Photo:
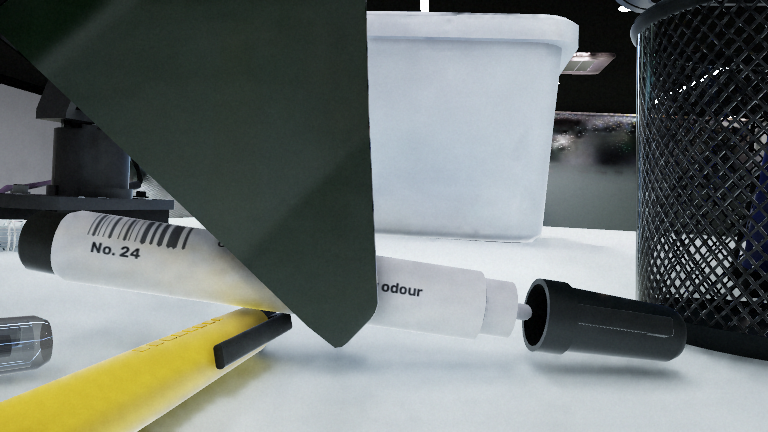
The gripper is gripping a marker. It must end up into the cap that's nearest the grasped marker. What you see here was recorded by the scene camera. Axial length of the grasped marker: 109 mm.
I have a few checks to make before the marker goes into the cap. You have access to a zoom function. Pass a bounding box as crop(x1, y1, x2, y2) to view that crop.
crop(370, 180, 580, 390)
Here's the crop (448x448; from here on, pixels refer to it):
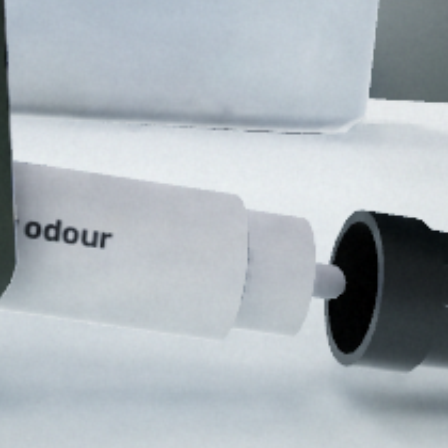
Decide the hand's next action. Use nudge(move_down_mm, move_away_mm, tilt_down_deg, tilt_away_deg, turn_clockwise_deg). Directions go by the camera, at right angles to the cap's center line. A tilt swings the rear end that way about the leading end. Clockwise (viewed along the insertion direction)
nudge(0.2, -0.5, 0, 1, 0)
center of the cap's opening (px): [352, 287]
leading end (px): [344, 284]
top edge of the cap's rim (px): [359, 220]
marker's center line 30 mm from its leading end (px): [68, 243]
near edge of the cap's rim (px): [377, 290]
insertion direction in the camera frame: [0.98, 0.16, 0.08]
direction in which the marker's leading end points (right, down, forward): [0.98, 0.16, 0.10]
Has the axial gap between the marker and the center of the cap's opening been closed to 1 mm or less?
yes
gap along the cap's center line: 0.7 mm
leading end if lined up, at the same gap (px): [346, 286]
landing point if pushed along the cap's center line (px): [350, 285]
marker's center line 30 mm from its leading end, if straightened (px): [68, 242]
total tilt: 1°
